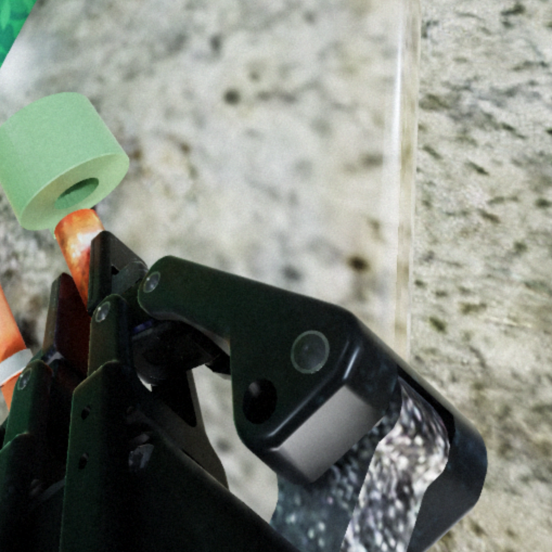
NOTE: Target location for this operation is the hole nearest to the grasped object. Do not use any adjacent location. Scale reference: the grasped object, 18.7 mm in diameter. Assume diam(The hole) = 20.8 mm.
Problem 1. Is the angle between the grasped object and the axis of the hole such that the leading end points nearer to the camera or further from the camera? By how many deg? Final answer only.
14° further
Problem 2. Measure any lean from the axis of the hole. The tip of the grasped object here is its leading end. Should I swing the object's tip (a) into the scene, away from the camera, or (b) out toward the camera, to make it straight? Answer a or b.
b
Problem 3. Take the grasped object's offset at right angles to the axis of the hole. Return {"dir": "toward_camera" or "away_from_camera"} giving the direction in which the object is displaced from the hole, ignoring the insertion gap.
{"dir": "away_from_camera"}
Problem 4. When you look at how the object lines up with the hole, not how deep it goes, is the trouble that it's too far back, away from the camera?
Yes
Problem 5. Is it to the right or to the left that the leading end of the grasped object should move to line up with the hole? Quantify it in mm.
6 mm right
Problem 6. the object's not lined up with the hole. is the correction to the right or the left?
to the right
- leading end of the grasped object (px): [76, 224]
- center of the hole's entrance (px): [77, 193]
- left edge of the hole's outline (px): [54, 207]
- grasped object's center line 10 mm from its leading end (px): [86, 246]
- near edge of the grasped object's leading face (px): [69, 213]
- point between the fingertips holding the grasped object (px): [100, 274]
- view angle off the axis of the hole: 70°
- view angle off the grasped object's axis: 60°
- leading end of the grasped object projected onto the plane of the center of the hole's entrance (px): [64, 204]
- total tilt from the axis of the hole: 14°
